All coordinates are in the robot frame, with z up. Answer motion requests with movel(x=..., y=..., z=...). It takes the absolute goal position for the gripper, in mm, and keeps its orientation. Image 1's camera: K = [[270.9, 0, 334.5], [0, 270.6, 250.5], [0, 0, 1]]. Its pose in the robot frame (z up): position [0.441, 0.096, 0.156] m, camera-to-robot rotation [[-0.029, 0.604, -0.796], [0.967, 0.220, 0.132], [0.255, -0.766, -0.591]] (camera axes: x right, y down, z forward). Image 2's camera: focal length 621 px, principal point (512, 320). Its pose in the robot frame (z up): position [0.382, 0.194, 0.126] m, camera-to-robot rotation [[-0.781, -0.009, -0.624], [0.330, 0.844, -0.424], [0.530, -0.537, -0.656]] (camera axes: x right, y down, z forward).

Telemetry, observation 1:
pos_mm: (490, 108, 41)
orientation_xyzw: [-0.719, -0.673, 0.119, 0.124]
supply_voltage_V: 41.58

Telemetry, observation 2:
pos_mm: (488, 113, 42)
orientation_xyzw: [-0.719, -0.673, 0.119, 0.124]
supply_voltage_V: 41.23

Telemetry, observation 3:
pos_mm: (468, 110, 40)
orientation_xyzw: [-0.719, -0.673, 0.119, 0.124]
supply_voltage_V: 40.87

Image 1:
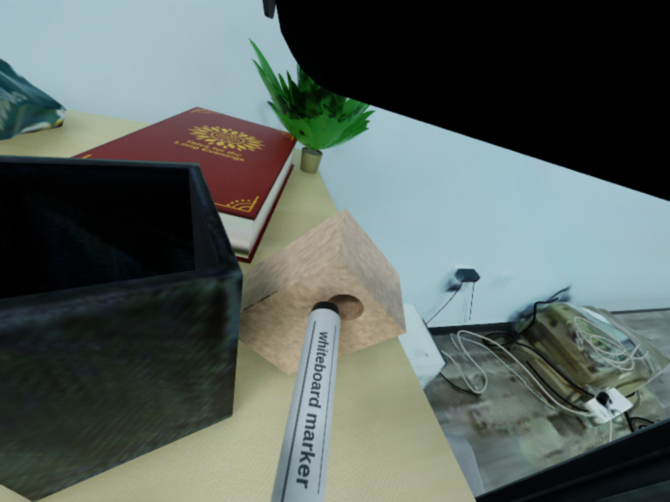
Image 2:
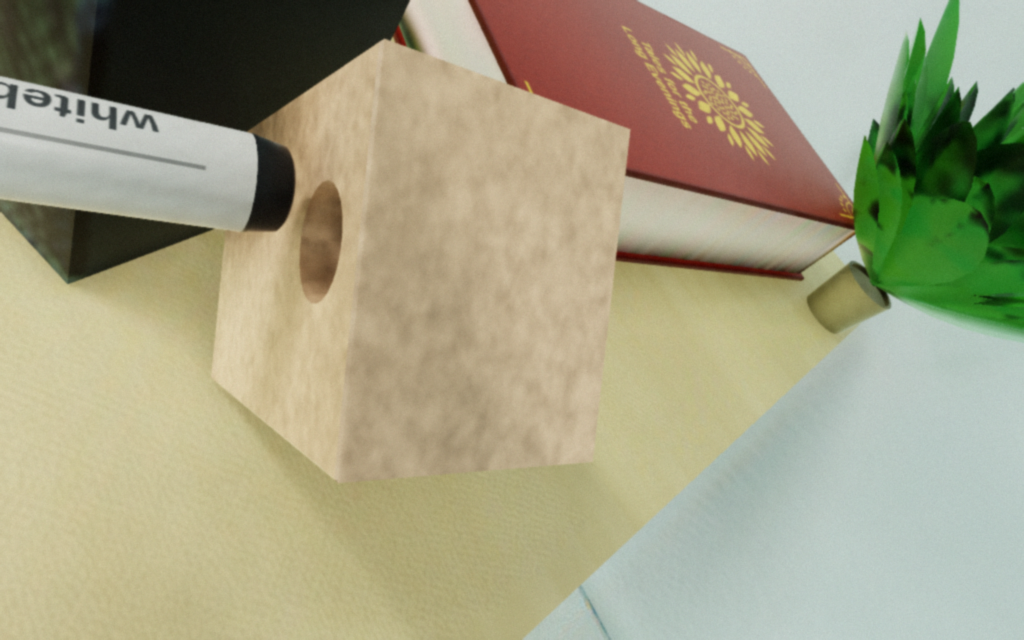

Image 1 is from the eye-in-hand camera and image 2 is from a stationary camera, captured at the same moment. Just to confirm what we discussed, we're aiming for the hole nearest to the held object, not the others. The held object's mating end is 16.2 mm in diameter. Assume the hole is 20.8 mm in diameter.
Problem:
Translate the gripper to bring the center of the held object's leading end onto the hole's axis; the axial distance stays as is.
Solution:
movel(x=469, y=120, z=39)
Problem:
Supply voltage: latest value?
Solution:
40.87 V
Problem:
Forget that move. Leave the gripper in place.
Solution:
movel(x=468, y=110, z=40)
